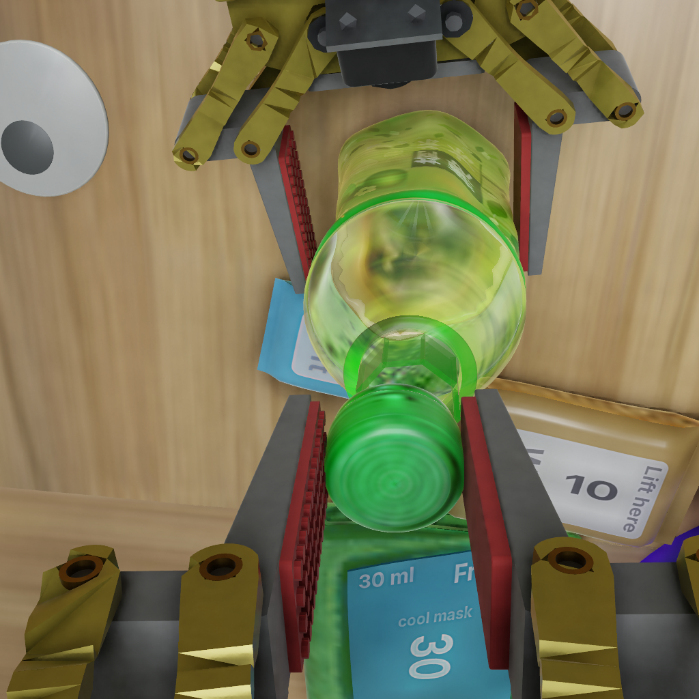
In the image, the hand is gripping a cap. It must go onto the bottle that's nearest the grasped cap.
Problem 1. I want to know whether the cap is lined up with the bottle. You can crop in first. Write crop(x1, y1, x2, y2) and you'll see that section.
crop(280, 280, 540, 540)
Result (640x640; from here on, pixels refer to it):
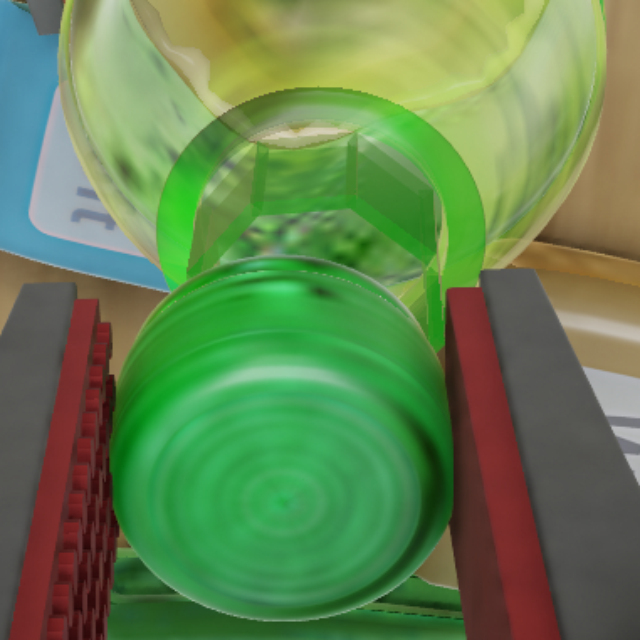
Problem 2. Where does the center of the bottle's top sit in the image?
(315, 309)
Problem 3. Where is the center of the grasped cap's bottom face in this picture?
(280, 383)
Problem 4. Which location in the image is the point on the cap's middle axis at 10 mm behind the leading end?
(282, 450)
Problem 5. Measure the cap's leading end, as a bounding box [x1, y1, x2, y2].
[126, 252, 435, 505]
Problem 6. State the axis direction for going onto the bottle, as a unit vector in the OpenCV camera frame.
[0.09, -0.43, 0.90]
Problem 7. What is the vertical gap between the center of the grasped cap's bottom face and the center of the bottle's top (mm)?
4.7 mm
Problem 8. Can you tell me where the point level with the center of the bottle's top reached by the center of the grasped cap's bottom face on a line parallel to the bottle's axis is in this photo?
(282, 357)
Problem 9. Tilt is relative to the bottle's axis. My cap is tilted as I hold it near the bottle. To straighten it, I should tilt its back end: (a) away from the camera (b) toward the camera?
b
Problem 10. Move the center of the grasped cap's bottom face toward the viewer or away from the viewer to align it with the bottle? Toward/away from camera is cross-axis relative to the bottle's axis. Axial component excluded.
Toward
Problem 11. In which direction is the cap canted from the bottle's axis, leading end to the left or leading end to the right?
Left
